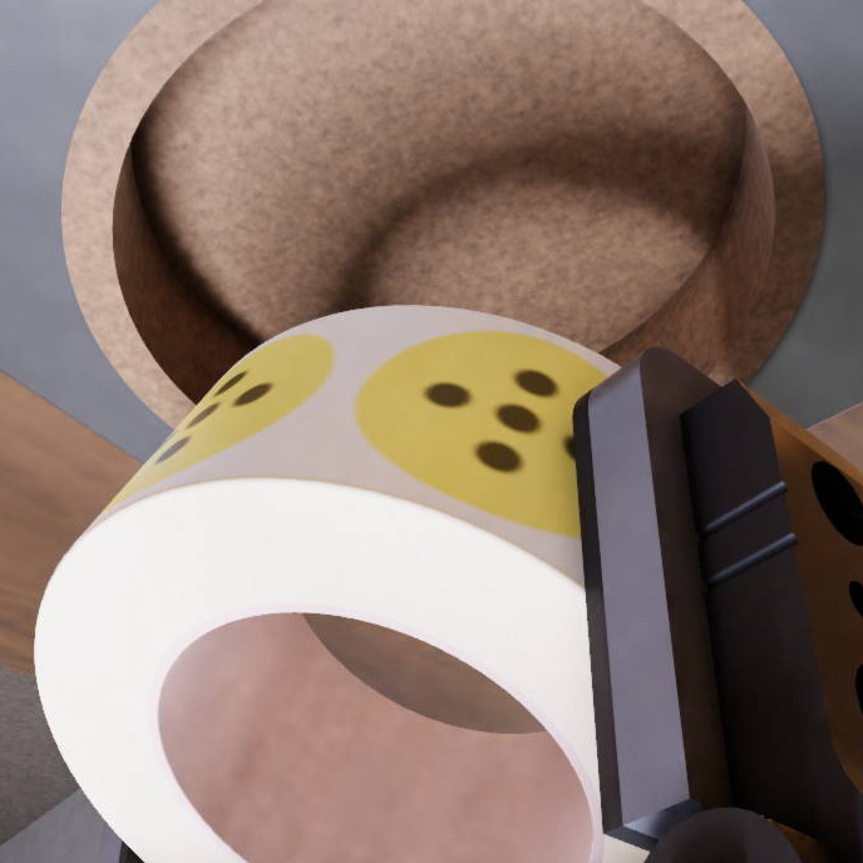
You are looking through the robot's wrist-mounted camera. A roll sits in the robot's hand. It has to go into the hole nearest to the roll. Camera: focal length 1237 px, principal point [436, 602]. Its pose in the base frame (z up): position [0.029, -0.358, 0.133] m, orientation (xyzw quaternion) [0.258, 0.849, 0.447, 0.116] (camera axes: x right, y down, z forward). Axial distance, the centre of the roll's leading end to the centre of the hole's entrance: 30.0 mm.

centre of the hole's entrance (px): [444, 278]
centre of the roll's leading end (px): [462, 592]
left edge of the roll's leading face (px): [182, 547]
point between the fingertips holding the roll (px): [416, 614]
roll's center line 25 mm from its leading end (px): [376, 771]
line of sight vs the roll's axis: 43 degrees
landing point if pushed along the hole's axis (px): [450, 380]
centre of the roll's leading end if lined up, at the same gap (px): [457, 498]
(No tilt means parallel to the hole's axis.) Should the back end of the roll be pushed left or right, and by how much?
Right, 19°
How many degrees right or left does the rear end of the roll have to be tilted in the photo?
19° right.
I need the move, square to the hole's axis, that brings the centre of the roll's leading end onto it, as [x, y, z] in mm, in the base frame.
[-7.4, -12.9, 0.0]
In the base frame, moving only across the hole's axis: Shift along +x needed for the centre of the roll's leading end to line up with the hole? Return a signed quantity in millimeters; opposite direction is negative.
-7
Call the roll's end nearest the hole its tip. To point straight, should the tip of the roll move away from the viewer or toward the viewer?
toward
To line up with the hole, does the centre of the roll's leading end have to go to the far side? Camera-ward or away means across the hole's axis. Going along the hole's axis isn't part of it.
no
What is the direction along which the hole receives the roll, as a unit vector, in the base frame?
[0.00, 0.00, -1.00]
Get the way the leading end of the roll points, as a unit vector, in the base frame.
[-0.16, 0.38, -0.91]
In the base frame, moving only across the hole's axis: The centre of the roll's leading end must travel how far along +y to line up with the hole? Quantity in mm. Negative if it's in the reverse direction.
-13
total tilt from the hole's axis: 24 degrees
